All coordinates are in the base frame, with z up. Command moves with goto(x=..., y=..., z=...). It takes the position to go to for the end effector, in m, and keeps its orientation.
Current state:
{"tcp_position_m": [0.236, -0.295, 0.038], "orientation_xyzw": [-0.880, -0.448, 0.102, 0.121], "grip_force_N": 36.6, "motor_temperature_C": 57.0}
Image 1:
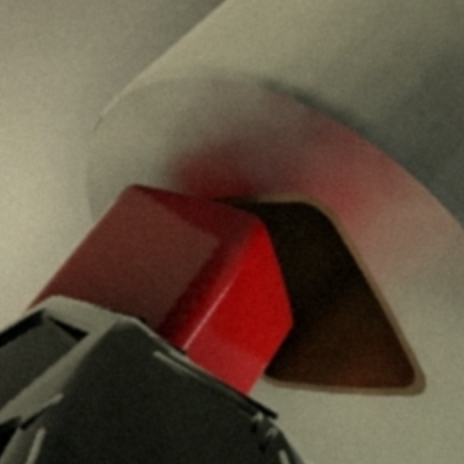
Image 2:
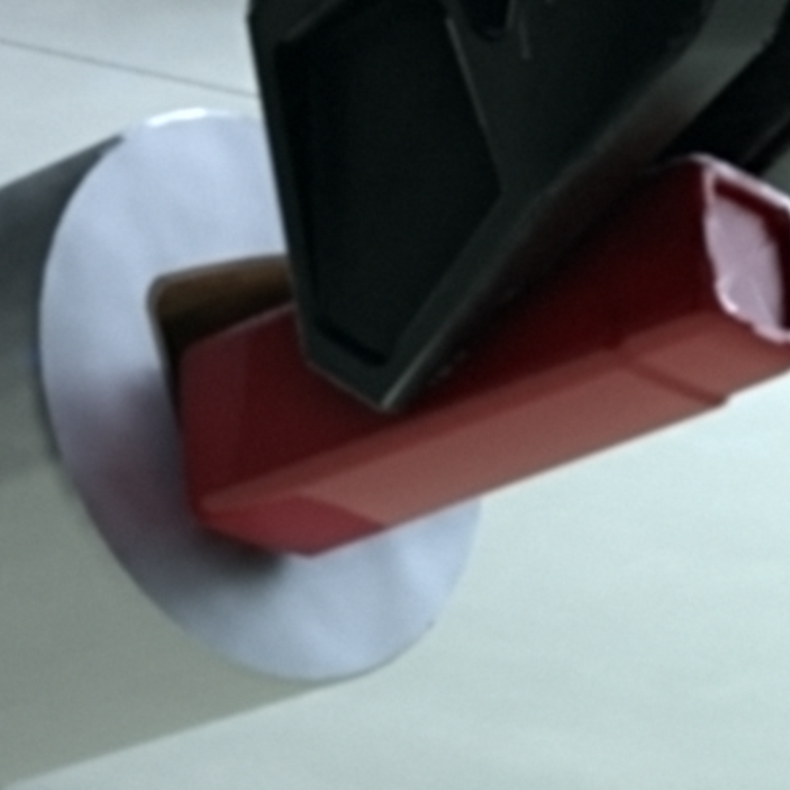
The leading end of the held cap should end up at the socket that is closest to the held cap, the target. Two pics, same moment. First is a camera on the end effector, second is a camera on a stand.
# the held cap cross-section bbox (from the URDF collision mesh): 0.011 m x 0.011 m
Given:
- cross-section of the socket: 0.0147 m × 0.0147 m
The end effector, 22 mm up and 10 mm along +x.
goto(x=0.246, y=-0.295, z=0.060)
